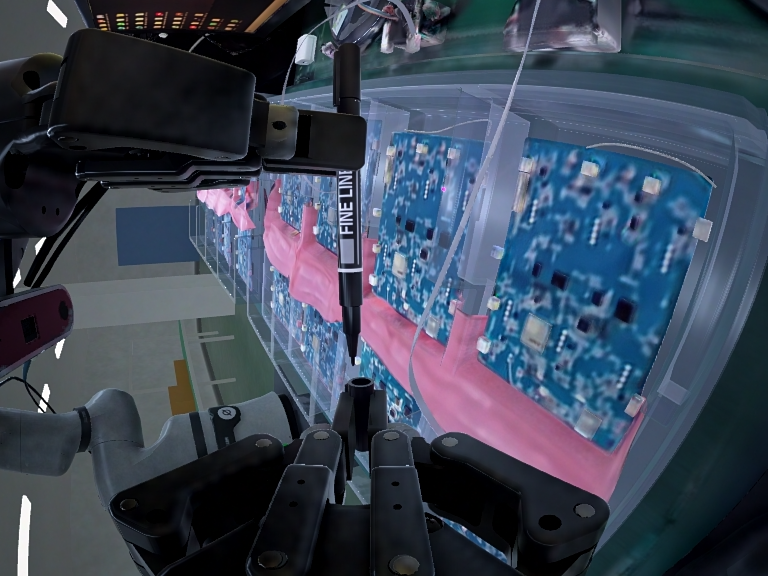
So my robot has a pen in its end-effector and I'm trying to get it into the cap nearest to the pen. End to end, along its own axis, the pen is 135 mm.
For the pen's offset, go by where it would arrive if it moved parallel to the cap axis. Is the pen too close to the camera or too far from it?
Too far

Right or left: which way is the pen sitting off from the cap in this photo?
left
